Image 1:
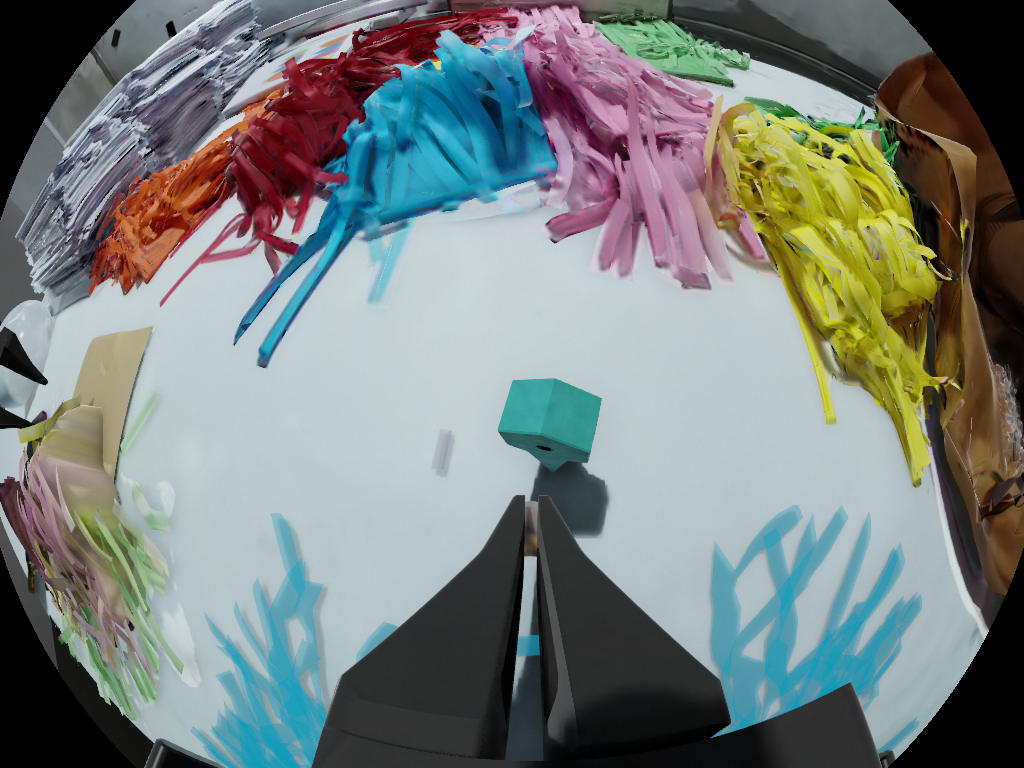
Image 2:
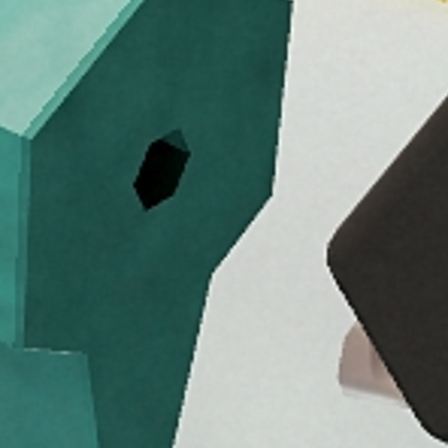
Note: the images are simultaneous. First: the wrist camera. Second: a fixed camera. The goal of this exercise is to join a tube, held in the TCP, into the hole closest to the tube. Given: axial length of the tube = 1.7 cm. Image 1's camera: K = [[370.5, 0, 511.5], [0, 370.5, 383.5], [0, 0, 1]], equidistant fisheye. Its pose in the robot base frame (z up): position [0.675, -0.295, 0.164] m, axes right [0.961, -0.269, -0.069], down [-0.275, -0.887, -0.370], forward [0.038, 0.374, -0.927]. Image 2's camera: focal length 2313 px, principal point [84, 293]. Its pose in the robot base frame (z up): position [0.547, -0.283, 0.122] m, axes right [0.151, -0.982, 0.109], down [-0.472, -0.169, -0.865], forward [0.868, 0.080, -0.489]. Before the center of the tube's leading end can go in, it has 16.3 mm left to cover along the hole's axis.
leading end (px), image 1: [531, 502]
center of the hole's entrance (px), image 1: [544, 448]
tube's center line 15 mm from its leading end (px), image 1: [530, 550]
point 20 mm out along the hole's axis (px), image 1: [526, 513]
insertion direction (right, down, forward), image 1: [0.28, -0.90, 0.34]
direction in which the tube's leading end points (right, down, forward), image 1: [0.04, -0.87, 0.50]
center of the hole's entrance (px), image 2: [162, 169]
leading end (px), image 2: [351, 357]
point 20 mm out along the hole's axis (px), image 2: [416, 288]
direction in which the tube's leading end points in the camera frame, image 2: [-0.90, -0.17, 0.41]
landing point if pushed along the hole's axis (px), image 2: [152, 258]
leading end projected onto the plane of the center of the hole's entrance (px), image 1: [545, 453]
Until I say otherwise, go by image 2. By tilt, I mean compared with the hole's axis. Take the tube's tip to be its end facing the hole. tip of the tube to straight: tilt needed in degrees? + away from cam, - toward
+7.6°
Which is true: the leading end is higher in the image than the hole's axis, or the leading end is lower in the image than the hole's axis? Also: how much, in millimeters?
lower, 6 mm
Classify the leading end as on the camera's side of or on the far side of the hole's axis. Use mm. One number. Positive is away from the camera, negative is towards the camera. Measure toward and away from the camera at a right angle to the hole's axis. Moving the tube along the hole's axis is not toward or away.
4
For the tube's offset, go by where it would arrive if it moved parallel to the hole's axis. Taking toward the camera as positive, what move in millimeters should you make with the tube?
4 mm
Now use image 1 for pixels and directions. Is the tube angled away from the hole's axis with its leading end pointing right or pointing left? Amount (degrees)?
left, 13.7°
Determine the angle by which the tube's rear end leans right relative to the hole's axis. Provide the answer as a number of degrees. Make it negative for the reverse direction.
13.7
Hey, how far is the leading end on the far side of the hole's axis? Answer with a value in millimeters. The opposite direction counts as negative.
7
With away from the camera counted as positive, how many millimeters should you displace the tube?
-7 mm
